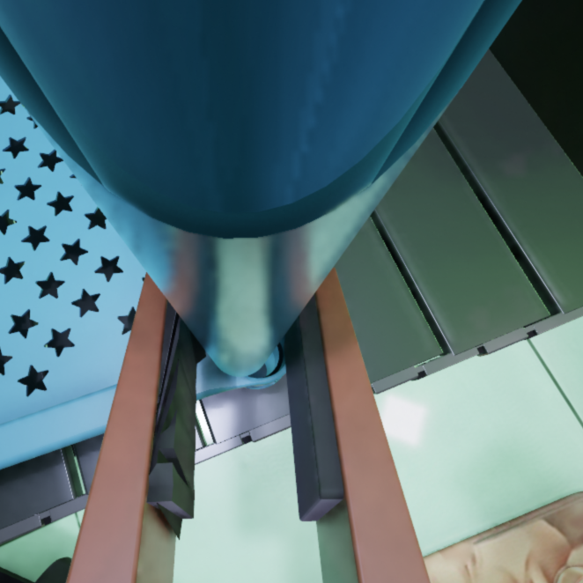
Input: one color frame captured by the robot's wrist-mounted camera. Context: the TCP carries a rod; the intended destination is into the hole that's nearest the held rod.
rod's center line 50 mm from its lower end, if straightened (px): (240, 301)
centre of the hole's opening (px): (258, 346)
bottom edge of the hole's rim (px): (258, 378)
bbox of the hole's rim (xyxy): [226, 315, 289, 377]
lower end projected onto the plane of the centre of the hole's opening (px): (239, 348)

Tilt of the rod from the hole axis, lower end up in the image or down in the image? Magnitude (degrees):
up, 1°

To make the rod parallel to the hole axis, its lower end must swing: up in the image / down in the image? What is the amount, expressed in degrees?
down, 1°
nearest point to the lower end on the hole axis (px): (258, 344)
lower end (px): (239, 347)
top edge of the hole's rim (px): (258, 315)
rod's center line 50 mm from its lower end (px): (239, 306)

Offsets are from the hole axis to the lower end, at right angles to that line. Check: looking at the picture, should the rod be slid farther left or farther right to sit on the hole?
Farther right
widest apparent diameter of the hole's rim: 64 px
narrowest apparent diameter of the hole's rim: 62 px

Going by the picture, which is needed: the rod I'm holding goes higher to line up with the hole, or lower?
higher

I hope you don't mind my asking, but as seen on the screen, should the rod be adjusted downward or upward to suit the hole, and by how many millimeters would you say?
Upward, 0.8 mm
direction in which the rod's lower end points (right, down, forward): [0.00, 0.25, 0.97]
